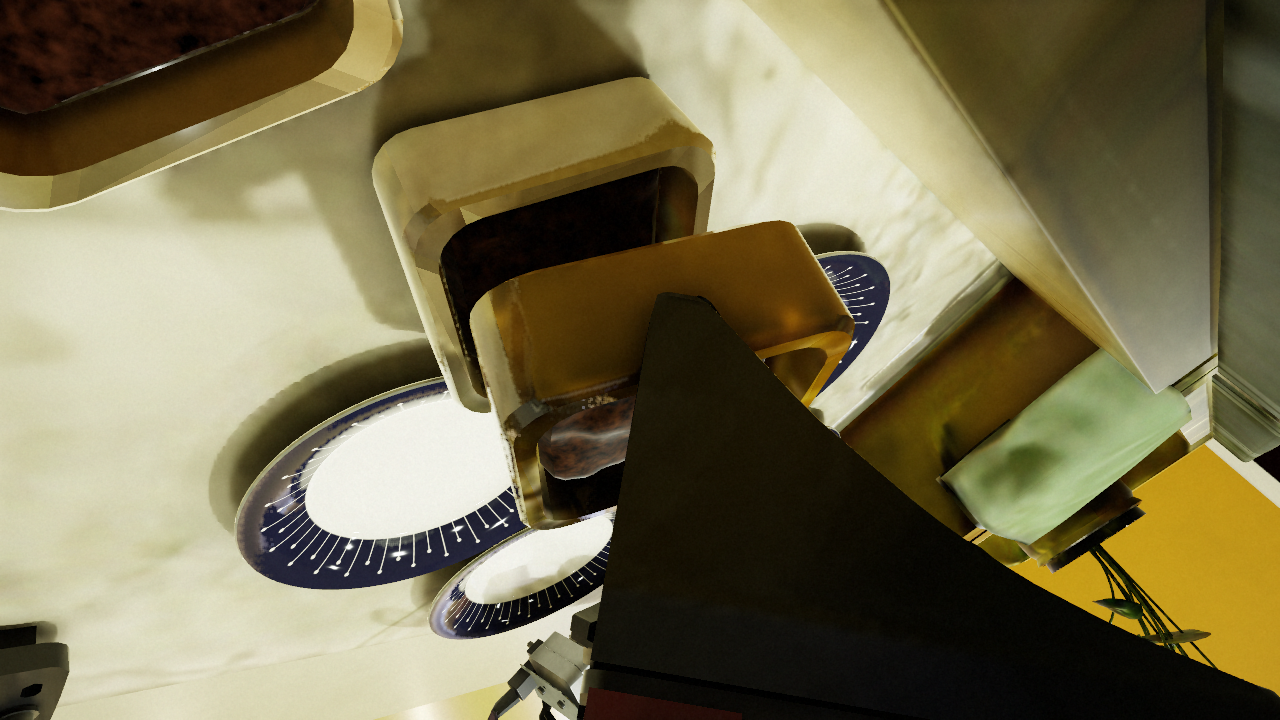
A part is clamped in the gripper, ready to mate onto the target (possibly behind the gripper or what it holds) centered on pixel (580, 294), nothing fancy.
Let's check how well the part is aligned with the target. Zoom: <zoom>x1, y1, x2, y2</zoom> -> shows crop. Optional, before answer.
<zoom>240, 0, 880, 640</zoom>
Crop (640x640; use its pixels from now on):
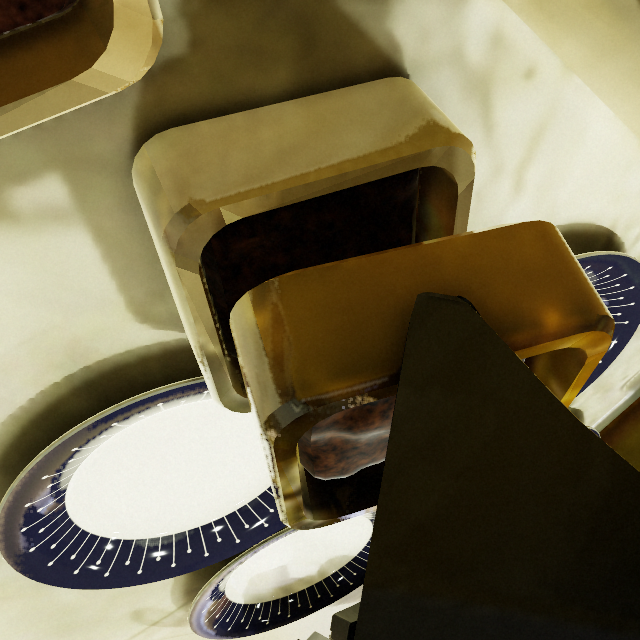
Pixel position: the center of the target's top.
(340, 294)
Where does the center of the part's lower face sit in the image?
(390, 336)
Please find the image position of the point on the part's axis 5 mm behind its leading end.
(395, 349)
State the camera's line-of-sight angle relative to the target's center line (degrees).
50°
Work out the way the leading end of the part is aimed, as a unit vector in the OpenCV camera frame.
[-0.34, -0.82, 0.46]
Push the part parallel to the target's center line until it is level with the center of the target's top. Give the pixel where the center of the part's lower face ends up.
(367, 301)
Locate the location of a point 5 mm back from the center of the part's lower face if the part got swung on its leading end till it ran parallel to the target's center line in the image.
(397, 347)
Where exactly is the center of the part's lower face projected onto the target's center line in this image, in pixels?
(363, 330)
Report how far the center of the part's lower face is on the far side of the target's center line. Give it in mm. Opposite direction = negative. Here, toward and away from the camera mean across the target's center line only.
10
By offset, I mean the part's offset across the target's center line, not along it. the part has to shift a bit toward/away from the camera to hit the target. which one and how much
toward, 10 mm
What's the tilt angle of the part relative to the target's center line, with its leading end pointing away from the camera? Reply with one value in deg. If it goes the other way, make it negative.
-5
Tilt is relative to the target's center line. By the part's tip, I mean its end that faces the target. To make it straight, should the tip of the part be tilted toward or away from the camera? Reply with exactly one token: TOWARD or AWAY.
AWAY
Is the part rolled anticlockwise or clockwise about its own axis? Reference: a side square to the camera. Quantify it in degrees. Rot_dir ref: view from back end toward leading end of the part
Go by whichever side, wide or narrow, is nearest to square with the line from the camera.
Clockwise, 16°
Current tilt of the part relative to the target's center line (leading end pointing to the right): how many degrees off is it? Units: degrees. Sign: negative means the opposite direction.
9
